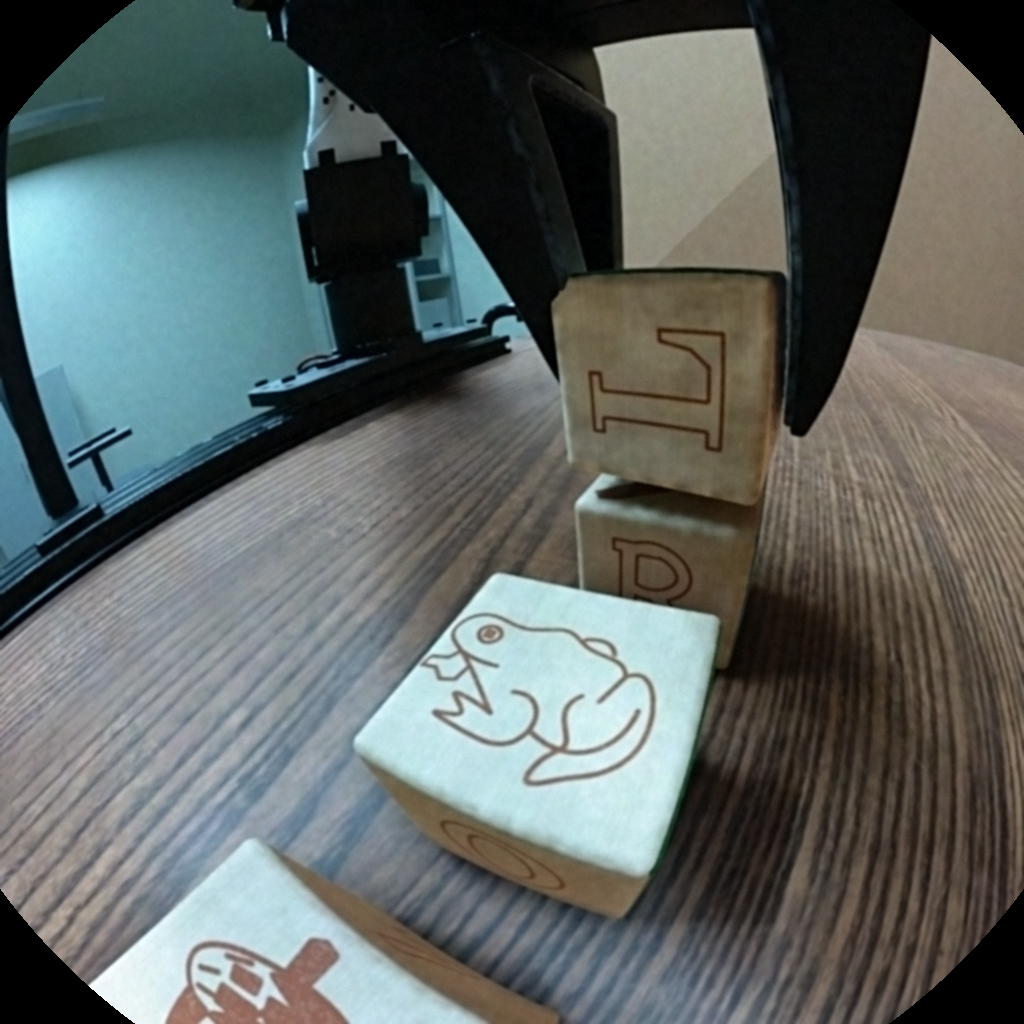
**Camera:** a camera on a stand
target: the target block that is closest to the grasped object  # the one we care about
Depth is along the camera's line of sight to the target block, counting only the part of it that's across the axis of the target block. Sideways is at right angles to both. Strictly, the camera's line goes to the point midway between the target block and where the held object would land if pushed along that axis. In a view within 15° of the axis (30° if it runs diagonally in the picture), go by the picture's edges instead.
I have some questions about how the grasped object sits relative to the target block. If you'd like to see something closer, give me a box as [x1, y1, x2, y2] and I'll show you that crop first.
[450, 270, 830, 650]
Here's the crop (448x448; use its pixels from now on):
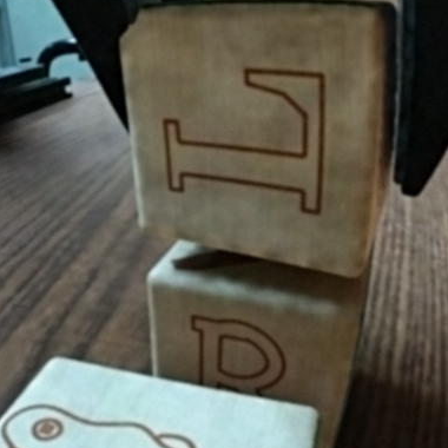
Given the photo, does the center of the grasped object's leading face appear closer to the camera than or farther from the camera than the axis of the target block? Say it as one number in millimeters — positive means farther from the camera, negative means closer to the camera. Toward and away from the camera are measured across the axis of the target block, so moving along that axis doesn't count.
0
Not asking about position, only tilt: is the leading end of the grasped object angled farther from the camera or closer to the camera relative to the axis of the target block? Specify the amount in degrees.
1 degree farther
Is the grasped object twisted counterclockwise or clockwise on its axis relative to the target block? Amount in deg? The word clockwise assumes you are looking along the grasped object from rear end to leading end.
5 degrees clockwise
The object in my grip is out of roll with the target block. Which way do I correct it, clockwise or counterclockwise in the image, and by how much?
Counterclockwise, by 5°.
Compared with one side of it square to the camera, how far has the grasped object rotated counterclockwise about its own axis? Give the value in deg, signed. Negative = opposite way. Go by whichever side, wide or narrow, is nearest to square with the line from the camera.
-17
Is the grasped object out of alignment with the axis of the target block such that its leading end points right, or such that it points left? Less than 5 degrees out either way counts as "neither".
neither
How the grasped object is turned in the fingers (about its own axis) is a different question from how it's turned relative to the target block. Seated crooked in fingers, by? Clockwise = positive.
+6°
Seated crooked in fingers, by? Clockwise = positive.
+6°
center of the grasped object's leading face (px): (277, 211)
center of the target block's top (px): (275, 242)
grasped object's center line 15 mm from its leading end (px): (278, 108)
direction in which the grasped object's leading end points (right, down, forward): [0.14, 0.85, 0.51]
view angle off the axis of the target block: 64 degrees
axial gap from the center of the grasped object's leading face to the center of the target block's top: 5 mm
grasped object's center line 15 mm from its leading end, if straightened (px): (278, 108)
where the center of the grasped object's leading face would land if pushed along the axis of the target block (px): (276, 243)
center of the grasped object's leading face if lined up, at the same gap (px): (277, 210)
